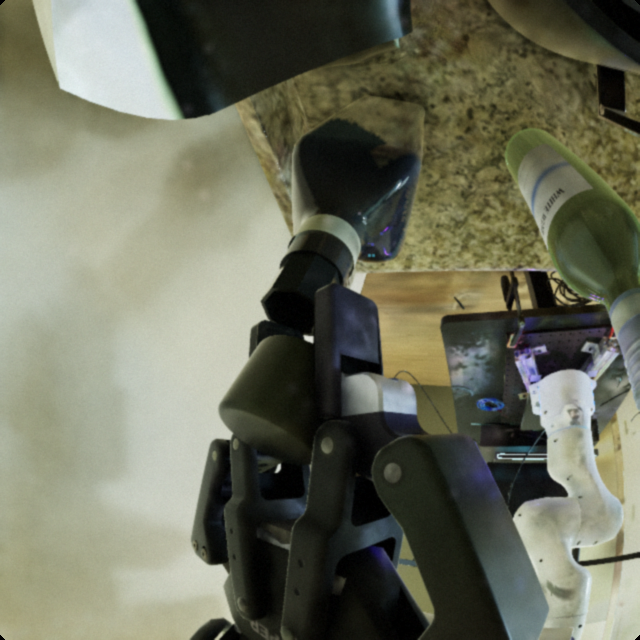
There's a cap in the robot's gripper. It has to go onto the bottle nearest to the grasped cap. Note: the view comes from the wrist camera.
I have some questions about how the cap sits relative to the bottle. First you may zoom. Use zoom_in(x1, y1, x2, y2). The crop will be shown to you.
zoom_in(210, 210, 460, 460)
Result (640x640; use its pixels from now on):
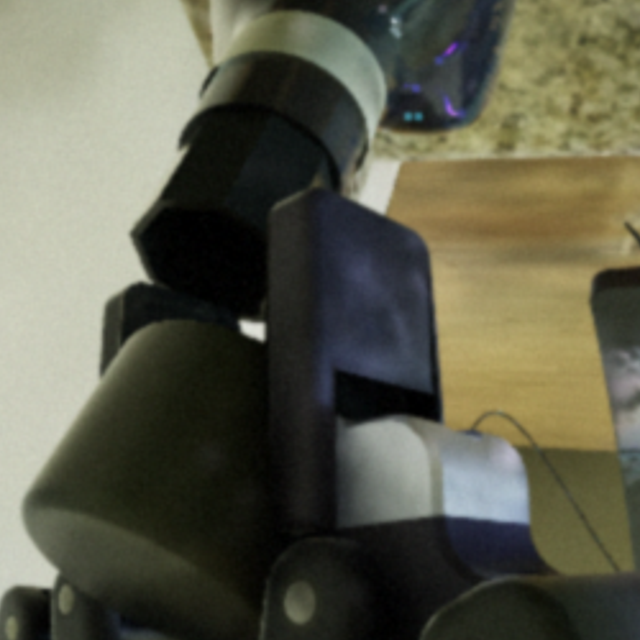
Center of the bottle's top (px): (211, 265)
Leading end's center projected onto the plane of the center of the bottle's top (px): (291, 274)
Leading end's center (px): (234, 412)
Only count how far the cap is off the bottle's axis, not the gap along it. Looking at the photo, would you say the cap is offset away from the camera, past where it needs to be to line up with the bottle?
No
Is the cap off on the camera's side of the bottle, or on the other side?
the camera's side
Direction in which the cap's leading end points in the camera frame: [0.36, -0.65, 0.67]
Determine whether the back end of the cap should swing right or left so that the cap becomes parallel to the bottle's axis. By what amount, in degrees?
Right, 4.9 degrees
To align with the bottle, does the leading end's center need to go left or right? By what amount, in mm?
Left, 11.1 mm
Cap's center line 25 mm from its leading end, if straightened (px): (160, 593)
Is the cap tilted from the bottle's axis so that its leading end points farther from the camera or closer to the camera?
Farther
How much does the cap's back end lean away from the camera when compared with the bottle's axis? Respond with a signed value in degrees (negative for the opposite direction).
-3.5
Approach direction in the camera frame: [0.30, -0.73, 0.62]
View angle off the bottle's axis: 52.8 degrees
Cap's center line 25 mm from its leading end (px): (144, 581)
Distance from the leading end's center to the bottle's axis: 12.5 mm
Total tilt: 6.0 degrees
